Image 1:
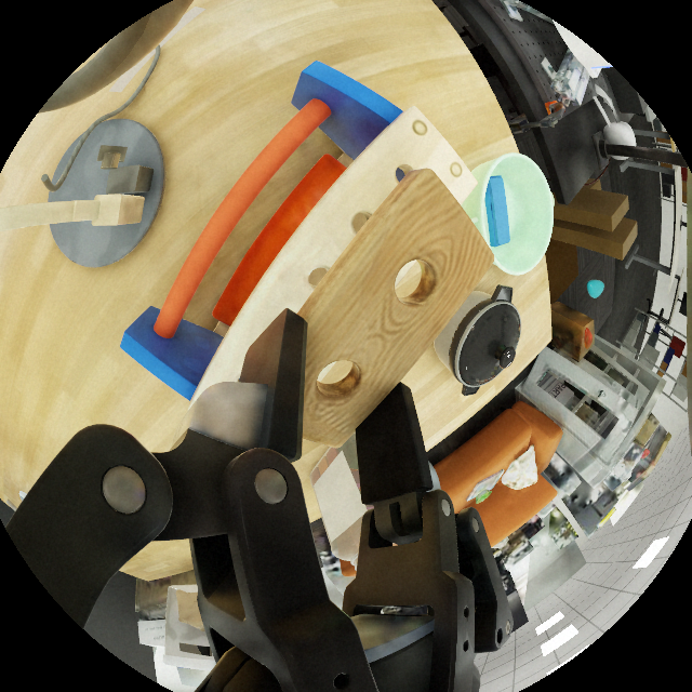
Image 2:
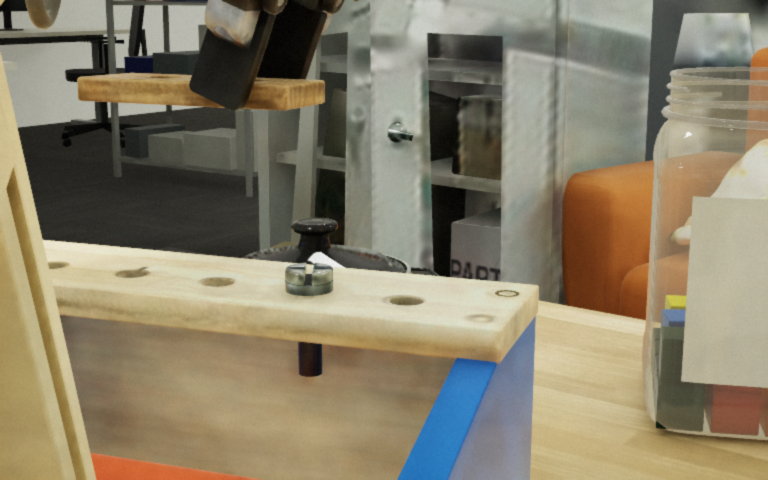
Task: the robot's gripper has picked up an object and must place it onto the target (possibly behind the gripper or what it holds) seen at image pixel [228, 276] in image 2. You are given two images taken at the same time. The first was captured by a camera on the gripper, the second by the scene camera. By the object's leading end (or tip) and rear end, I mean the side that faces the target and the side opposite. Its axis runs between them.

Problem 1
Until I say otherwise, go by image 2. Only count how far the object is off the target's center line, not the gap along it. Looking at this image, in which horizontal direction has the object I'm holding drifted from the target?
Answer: To the left.
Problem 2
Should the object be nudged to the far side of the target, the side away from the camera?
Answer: Yes
